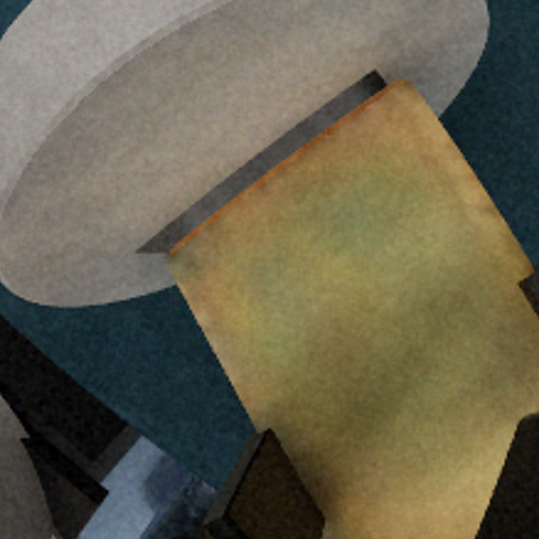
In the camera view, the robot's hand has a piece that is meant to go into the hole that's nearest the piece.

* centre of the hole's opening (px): (261, 171)
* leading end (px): (285, 167)
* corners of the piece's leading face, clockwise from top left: (162, 247), (399, 71), (412, 91), (196, 247)
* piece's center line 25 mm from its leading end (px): (343, 261)
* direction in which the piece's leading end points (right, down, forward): [-0.52, -0.85, 0.12]
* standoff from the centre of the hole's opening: 2 mm
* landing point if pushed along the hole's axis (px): (280, 159)
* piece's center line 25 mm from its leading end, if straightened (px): (341, 261)
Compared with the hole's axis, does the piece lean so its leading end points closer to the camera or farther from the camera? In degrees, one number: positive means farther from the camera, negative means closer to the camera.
-1
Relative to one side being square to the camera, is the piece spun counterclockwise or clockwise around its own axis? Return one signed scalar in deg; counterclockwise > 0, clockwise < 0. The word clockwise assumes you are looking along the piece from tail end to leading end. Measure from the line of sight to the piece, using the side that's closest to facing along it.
14
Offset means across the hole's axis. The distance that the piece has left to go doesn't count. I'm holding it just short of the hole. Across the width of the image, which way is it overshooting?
To the right.
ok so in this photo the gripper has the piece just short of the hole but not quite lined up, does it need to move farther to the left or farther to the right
farther to the left
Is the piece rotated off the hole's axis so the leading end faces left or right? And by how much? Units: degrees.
1 deg left
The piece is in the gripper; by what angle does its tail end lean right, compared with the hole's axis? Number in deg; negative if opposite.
1
